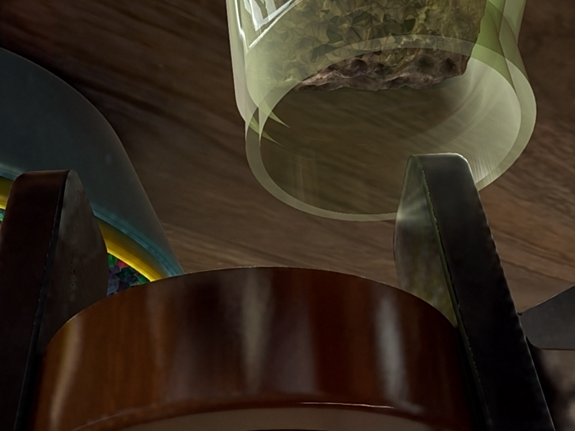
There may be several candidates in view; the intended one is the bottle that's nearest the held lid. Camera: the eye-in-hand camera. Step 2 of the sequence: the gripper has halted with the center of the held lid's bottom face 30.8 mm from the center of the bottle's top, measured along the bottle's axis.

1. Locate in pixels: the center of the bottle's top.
[388, 144]
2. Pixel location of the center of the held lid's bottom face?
[258, 379]
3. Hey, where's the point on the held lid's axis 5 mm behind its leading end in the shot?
[259, 423]
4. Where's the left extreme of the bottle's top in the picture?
[245, 158]
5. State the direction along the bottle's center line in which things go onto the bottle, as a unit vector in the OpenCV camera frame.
[-0.05, -0.84, 0.55]
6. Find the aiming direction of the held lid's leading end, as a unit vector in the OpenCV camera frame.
[-0.07, -0.78, 0.63]
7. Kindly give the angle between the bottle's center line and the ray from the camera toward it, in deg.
52°
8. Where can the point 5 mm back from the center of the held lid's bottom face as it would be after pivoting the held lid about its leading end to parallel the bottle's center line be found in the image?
[259, 425]
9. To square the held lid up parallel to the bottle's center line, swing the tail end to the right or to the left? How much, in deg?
left, 1°
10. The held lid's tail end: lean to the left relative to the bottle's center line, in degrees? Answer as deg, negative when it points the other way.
-1
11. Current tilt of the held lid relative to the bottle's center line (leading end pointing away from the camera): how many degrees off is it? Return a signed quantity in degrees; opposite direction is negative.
5
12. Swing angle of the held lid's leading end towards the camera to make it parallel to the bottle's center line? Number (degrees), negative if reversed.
5
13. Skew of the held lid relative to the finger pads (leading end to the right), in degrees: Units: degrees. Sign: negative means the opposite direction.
0
